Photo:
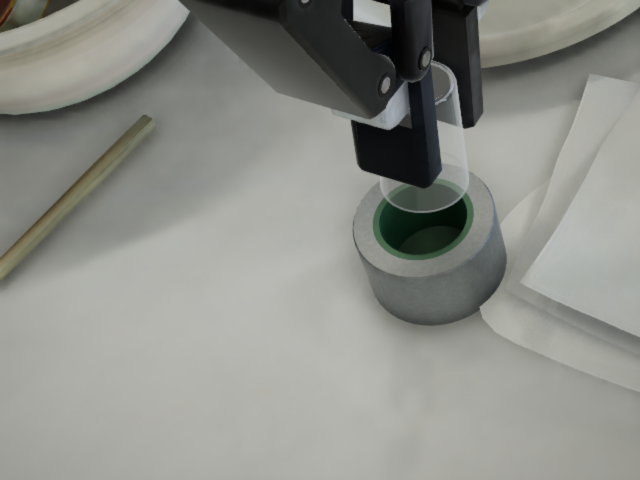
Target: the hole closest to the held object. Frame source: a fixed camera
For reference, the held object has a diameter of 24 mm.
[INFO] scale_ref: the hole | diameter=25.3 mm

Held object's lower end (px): (424, 181)
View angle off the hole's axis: 38.6 deg
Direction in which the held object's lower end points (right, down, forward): [0.12, 0.70, 0.70]
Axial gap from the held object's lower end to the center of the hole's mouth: 2.2 cm
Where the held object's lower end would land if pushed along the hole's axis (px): (438, 229)

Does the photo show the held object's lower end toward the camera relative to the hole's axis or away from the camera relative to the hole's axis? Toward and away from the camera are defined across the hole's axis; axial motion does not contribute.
Toward

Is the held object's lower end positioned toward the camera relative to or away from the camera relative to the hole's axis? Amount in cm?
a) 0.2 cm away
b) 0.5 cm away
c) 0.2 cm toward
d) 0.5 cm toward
d

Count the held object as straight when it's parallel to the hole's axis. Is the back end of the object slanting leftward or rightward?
It slants rightward.

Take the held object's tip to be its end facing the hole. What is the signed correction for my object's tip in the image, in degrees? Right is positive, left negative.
8.4°

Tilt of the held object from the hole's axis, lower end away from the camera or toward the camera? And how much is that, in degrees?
6.6 deg toward

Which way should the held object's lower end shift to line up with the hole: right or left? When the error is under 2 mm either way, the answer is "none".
Left
